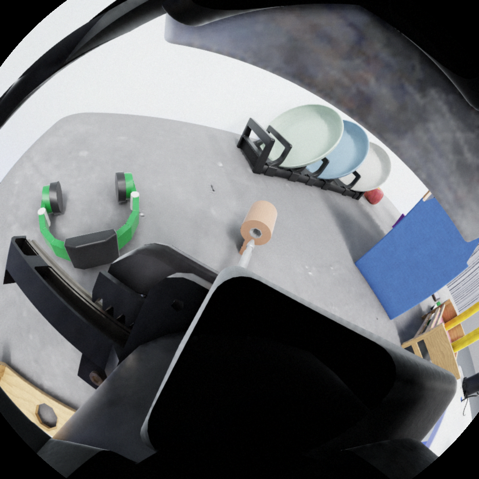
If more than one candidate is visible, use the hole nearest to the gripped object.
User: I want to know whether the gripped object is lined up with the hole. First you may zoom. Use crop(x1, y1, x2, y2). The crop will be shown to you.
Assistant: crop(200, 170, 300, 270)
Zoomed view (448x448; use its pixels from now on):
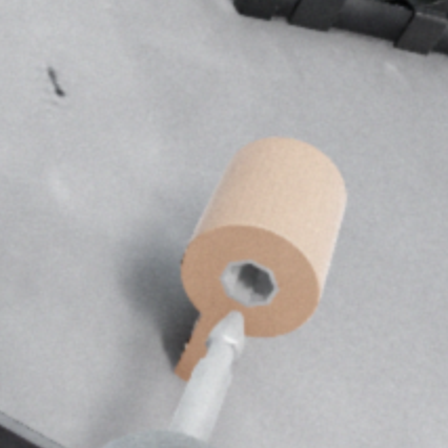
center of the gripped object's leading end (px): (236, 315)
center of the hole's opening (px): (249, 283)
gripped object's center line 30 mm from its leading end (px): (195, 417)
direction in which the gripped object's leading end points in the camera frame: [0.30, -0.62, 0.72]
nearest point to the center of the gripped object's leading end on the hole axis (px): (233, 323)
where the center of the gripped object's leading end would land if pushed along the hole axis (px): (251, 275)

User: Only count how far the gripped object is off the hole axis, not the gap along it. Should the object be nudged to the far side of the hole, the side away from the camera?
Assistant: Yes

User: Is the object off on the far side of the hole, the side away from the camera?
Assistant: No
